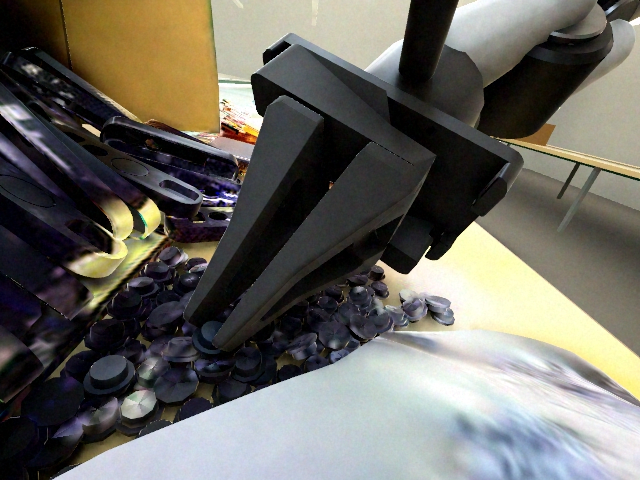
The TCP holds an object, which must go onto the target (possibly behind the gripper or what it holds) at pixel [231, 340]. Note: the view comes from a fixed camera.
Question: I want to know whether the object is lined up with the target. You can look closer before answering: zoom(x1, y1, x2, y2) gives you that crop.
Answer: zoom(130, 260, 260, 390)
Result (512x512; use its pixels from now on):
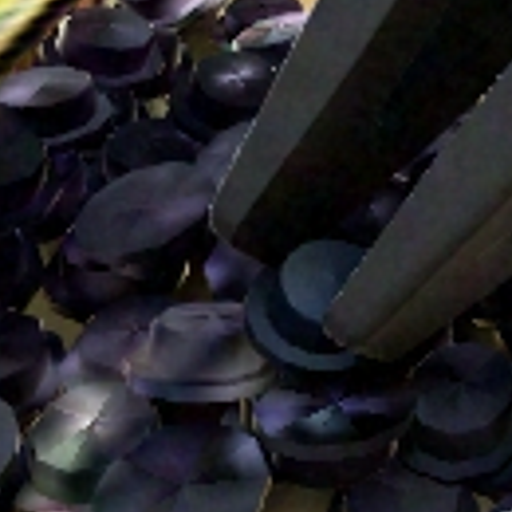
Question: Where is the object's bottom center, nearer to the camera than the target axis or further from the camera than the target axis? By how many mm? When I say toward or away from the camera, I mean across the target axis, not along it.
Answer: nearer, 5 mm
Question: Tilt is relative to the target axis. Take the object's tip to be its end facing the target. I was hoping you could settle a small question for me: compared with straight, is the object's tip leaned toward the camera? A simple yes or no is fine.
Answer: No
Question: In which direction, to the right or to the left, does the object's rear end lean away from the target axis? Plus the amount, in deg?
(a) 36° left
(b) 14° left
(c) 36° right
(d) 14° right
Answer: d
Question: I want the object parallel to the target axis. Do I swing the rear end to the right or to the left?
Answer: left
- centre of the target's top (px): (401, 318)
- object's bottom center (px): (319, 317)
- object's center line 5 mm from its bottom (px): (335, 279)
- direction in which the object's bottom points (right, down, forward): [-0.43, 0.80, 0.43]
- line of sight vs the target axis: 44°
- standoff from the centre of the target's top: 6 mm
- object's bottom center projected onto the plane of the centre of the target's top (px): (317, 364)
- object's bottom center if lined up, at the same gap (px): (405, 272)
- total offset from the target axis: 9 mm
